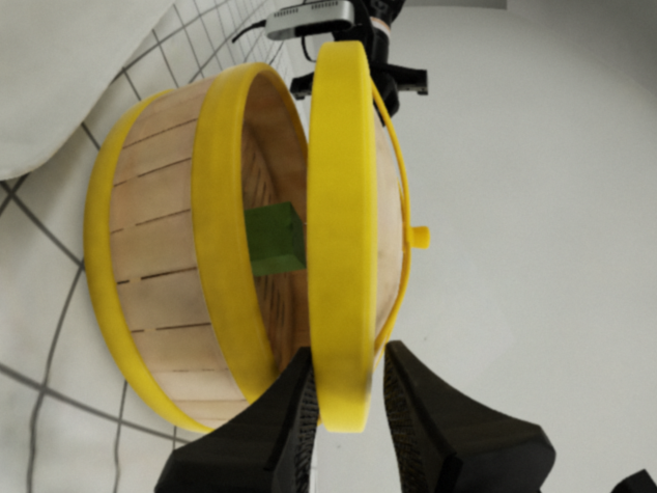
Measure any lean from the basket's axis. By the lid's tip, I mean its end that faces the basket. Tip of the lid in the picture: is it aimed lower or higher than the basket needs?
higher
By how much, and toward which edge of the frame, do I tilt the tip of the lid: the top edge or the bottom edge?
8° toward the bottom edge
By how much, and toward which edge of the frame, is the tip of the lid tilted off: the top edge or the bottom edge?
8° toward the top edge
